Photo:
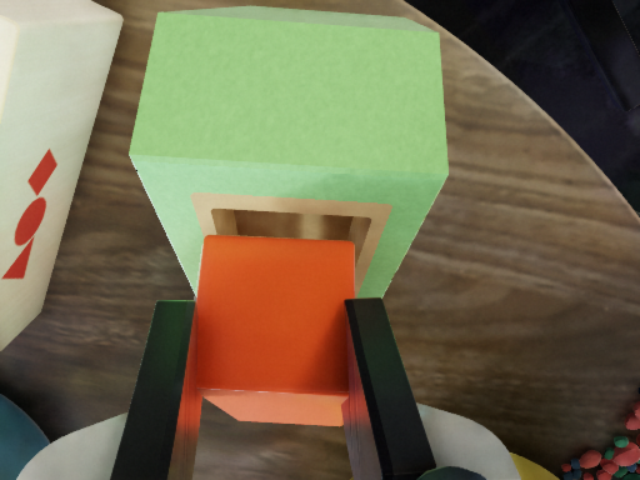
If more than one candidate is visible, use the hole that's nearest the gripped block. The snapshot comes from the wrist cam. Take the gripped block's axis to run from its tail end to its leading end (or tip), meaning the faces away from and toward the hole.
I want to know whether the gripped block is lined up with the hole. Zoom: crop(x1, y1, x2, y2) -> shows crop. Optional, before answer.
crop(120, 110, 420, 410)
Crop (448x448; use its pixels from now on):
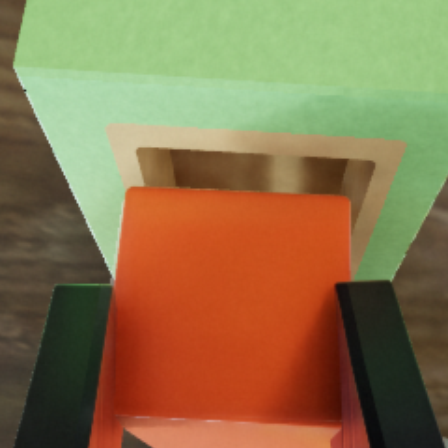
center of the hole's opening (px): [253, 238]
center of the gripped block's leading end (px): [252, 262]
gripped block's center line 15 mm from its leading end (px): [244, 355]
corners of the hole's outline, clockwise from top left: [134, 146], [377, 160], [331, 297], [172, 289]
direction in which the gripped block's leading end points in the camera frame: [0.05, -0.92, 0.40]
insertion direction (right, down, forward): [0.03, -0.91, 0.40]
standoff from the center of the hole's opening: 2.9 mm
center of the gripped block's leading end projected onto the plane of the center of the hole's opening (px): [253, 245]
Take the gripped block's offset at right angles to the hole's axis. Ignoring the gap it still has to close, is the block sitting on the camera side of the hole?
No
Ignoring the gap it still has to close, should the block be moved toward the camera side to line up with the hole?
Yes
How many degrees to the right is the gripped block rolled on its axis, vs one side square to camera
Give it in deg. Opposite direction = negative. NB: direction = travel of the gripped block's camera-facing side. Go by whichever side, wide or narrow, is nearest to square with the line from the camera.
-5.0
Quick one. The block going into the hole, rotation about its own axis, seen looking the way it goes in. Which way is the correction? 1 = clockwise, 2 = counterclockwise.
1
